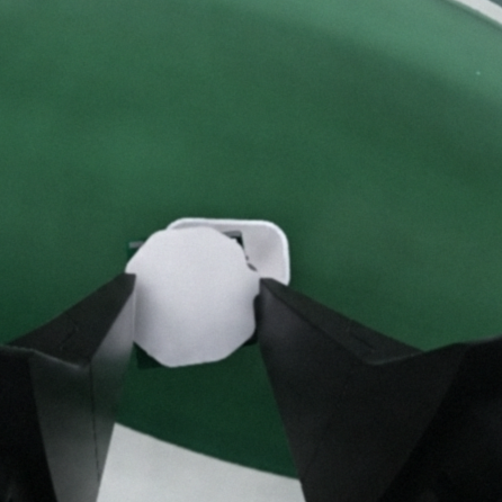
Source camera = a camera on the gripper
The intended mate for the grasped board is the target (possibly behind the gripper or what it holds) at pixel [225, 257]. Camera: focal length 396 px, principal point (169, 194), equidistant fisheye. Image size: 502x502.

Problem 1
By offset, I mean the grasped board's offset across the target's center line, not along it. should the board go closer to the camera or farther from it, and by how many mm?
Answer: farther from the camera, 17.7 mm
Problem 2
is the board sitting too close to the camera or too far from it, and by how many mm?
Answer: too close to the camera, 17.7 mm
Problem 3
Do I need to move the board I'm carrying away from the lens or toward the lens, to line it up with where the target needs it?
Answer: I need to move it away from the lens.
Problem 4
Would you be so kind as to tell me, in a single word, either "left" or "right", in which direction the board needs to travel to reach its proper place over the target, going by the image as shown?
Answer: right
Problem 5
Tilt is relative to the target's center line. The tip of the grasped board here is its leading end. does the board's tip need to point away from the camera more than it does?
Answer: no
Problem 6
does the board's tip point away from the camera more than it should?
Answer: yes
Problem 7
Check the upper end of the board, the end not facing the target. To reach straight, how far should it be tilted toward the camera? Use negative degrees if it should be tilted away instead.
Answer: -5°
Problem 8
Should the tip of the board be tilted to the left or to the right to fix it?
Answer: The tip should be tilted to the right.
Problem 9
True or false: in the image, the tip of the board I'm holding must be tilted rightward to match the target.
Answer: True
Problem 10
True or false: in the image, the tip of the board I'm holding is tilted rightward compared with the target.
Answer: False
